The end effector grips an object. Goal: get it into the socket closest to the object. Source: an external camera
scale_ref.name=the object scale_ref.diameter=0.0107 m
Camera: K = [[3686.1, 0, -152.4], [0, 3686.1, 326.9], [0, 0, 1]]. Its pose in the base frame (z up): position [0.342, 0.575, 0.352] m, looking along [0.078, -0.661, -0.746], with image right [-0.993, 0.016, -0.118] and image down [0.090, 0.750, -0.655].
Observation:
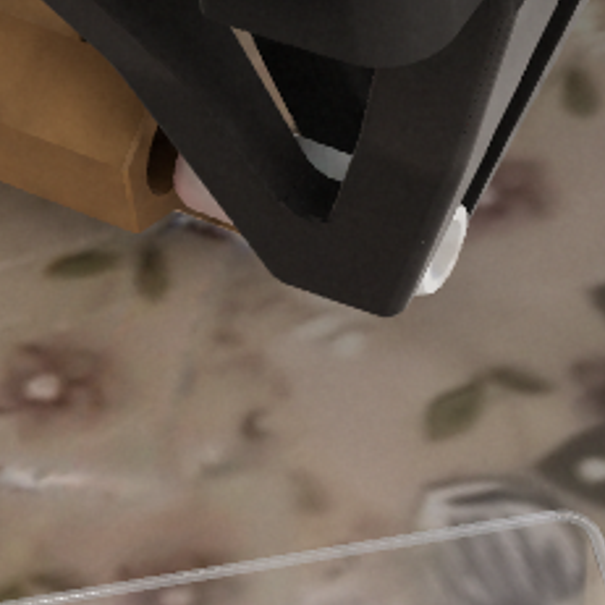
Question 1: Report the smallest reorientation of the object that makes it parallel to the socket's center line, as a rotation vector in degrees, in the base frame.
[0, 0, 0]

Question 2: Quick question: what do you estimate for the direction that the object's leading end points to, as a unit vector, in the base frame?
[0.82, -0.57, 0.01]

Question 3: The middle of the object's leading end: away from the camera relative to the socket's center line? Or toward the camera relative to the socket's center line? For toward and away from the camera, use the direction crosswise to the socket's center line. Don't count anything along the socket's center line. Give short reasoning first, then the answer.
Leading end at [196, 153], socket at [177, 138]
Gap along the axis ≈ 1.7 mm
Pushed straight in, it lands at [181, 148]
Its miss has a component of 7.3 px away from the camera
Scale that way ≈ 3.72 px/mm
Offset = 7.3 / 3.72 = 2.0 mm
Final answer: Away

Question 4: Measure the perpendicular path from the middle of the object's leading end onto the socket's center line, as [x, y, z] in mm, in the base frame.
[0.4, 0.5, 2.0]

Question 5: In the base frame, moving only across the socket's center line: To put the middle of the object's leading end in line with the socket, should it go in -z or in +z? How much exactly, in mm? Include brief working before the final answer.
Move down in the image ≈ -0.8 mm, along [0.44, 0.64, -0.63]
Move away from the camera ≈ -2.0 mm, along [-0.35, -0.52, -0.78]
z: -0.8 × -0.63 + -2.0 × -0.78 = 2.1 mm
Final answer: +z, 2.1 mm

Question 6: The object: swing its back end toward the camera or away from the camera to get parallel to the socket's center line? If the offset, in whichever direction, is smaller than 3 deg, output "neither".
neither

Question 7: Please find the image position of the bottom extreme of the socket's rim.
[155, 195]

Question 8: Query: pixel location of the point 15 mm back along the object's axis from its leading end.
[326, 204]

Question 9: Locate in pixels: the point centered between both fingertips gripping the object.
[371, 251]

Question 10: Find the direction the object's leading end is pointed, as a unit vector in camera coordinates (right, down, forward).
[-0.83, -0.36, 0.44]

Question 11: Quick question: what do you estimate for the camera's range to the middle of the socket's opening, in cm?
37.6 cm

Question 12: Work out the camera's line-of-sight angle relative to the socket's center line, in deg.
68 deg

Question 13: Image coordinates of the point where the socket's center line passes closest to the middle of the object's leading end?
[192, 144]
